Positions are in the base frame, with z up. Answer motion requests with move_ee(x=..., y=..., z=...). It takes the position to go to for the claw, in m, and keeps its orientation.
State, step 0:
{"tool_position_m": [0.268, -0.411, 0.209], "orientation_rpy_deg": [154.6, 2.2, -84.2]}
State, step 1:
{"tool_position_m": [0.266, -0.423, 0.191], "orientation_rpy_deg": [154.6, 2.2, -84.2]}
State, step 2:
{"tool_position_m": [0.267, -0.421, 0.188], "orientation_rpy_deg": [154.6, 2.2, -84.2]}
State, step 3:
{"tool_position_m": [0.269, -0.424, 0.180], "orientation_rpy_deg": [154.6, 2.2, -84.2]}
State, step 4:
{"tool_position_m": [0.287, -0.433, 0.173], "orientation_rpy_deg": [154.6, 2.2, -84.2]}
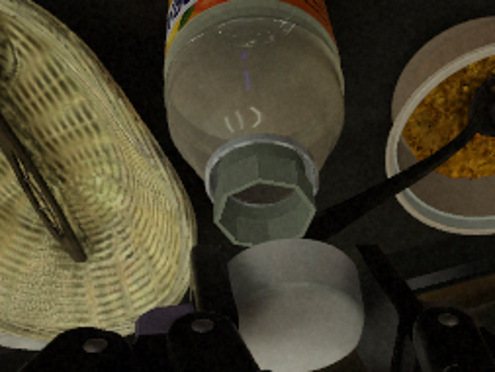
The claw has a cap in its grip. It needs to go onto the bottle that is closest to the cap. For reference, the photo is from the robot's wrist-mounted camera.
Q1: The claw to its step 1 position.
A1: move_ee(x=0.266, y=-0.423, z=0.191)
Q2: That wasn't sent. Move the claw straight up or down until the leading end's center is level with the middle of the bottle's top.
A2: move_ee(x=0.287, y=-0.433, z=0.138)
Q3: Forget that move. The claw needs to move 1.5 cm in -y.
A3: move_ee(x=0.287, y=-0.448, z=0.173)
